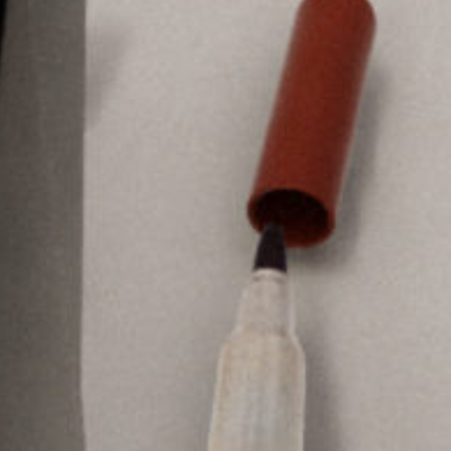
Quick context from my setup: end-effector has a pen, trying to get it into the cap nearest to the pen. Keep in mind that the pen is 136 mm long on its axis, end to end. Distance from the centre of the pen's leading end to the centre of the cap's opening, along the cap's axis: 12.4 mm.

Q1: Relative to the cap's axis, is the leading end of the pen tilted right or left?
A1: left
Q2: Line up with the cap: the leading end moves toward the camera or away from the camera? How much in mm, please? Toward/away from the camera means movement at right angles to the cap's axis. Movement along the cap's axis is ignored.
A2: away, 11.3 mm
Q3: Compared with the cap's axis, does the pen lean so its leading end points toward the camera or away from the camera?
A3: toward
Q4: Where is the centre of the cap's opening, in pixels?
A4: (290,218)
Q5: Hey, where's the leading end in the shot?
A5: (273,226)
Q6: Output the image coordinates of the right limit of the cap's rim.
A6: (327,227)
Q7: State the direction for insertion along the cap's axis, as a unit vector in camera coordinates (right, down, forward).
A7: [0.21, -0.57, 0.79]
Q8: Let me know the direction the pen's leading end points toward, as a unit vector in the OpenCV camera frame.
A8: [0.09, -0.63, 0.77]
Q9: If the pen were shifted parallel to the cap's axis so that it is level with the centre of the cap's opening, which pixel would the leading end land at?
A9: (292,148)
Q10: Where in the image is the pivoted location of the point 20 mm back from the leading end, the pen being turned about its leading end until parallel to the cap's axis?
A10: (234,384)
